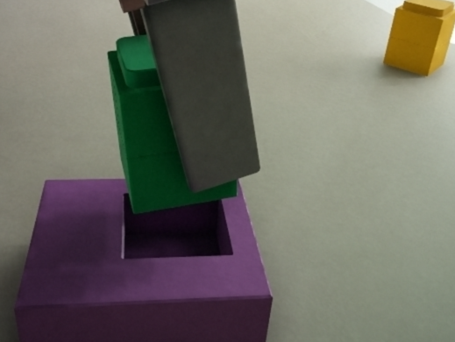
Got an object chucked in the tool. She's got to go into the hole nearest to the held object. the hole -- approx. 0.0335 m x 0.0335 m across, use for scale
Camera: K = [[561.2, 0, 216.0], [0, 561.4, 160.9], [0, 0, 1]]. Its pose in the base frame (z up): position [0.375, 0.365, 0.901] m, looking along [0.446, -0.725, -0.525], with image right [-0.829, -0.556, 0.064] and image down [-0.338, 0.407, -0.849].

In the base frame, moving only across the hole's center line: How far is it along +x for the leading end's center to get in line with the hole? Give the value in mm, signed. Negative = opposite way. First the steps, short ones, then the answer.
Move right ≈ 0.1 mm, along [-0.81, -0.59, 0.00]
Move farther from the camera ≈ -6.4 mm, along [0.59, -0.81, 0.00]
x: 0.1 × -0.81 + -6.4 × 0.59 = -3.9 mm
Final answer: -3.9
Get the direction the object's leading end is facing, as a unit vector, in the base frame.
[-0.06, -0.05, -1.00]
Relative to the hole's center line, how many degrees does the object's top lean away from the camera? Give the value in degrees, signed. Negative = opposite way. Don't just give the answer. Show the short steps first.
If it were straight, the object would be seen about 57° from end-on
It's seen about 56° from end-on
Its top leans 57 - 56 = 1° closer to the camera, so its leading end points farther from the camera
Final answer: -1
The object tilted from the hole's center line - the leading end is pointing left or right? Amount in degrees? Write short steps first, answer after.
Leading end at (176, 176)
10 mm back along its center line: (174, 150)
If it were straight, that would be at (177, 150)
The difference has a component of 2.6 px left
At about 3.22 px/mm, that's 2.6 / 3.22 = 0.8 mm
Its top leans asin(0.8 / 10) = 5° that way, so its leading end points right
Final answer: right, 5°
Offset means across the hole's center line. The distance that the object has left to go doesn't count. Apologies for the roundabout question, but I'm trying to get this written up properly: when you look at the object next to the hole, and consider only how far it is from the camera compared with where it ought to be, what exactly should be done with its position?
Move it closer to the camera
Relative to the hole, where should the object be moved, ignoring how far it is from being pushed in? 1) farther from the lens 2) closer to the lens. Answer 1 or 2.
2
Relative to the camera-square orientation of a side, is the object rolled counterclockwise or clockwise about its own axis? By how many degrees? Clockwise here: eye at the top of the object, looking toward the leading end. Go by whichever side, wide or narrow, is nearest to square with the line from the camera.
counterclockwise, 9°
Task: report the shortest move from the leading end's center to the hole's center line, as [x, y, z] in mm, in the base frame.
[-3.8, 5.1, 0.0]
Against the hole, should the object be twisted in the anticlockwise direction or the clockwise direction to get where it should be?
clockwise
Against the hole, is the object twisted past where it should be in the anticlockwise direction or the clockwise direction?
anticlockwise
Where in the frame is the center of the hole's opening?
(174, 222)
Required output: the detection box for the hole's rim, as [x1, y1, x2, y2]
[121, 191, 233, 259]
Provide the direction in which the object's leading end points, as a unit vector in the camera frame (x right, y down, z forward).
[0.02, 0.84, 0.54]
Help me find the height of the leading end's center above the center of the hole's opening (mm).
13.4 mm
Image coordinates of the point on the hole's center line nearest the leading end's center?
(175, 188)
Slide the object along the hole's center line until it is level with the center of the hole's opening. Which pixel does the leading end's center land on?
(175, 210)
